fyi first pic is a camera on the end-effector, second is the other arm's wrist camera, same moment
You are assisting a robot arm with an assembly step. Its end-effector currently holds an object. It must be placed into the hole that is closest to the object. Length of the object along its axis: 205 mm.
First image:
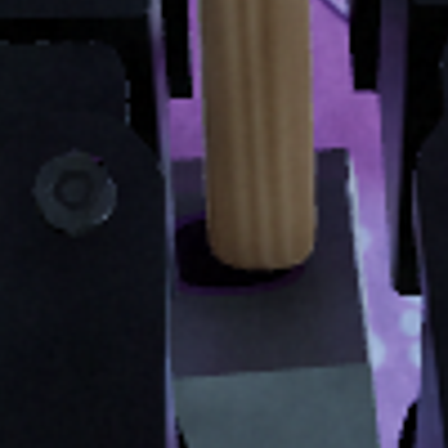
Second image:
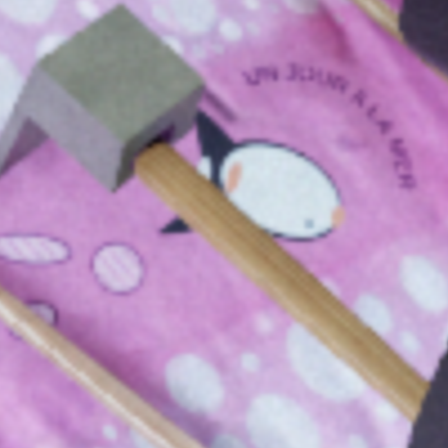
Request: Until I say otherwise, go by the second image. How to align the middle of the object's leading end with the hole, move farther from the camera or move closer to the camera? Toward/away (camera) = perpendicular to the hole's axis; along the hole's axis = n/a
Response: Farther

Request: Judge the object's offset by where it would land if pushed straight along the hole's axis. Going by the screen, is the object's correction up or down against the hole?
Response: The correction is up on the screen.

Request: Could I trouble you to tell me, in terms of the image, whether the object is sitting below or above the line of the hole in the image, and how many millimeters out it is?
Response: Below, 2 mm

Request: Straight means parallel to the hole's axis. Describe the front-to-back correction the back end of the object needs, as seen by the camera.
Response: Leaning away from the camera
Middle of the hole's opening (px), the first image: (232, 251)
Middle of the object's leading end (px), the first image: (261, 247)
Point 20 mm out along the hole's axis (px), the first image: (212, 105)
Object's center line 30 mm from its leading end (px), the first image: (255, 49)
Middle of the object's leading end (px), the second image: (146, 154)
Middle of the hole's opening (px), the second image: (153, 146)
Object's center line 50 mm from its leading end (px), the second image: (292, 289)
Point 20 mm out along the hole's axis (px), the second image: (212, 200)
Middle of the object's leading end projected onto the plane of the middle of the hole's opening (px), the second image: (145, 153)
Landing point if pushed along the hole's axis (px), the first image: (262, 251)
